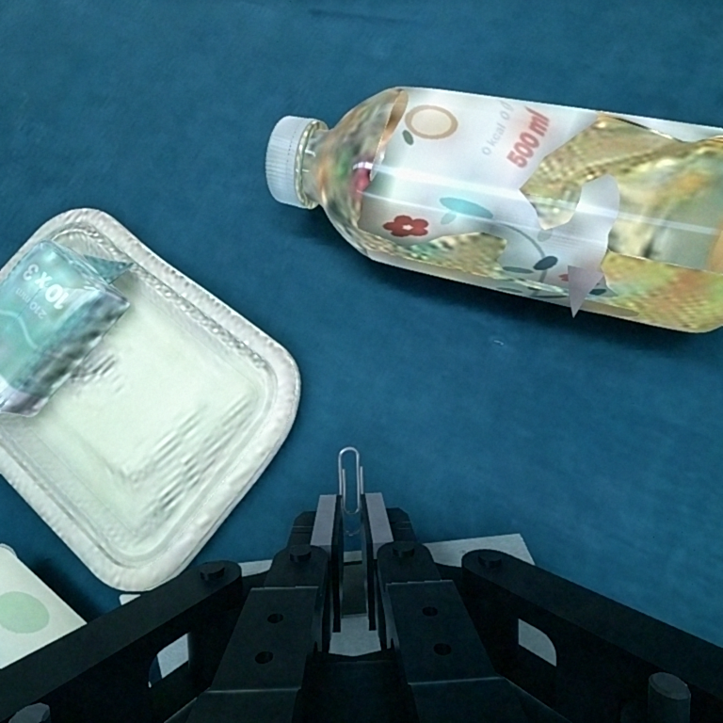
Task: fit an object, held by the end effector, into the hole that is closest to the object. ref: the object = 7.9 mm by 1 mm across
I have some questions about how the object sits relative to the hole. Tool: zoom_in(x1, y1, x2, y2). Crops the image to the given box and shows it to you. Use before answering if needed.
zoom_in(220, 380, 420, 580)
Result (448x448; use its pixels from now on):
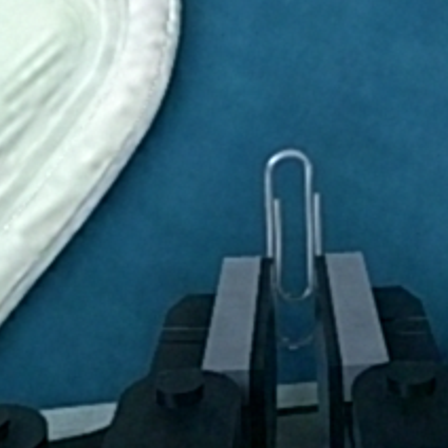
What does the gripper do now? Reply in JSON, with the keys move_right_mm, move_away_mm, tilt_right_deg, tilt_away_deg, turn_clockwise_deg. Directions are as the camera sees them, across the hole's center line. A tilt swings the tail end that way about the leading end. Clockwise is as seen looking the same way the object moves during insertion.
{"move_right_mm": -2.4, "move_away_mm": 4.8, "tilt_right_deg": -8, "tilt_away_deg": 1, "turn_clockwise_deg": 25}
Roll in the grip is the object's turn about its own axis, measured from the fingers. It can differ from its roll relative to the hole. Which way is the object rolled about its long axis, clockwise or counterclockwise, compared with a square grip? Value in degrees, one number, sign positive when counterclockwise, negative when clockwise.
17.0
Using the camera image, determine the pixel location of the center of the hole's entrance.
[292, 410]
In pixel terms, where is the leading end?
[298, 347]
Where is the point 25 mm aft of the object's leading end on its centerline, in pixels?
[292, 174]
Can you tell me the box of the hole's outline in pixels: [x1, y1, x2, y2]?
[260, 403, 324, 418]
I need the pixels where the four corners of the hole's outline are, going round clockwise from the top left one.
[262, 409], [324, 403], [322, 412], [260, 418]
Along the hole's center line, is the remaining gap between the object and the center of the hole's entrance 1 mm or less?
no
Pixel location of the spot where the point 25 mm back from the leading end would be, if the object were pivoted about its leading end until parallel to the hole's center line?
[268, 176]
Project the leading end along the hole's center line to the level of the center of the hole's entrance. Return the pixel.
[311, 424]
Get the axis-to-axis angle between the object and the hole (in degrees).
7.6°
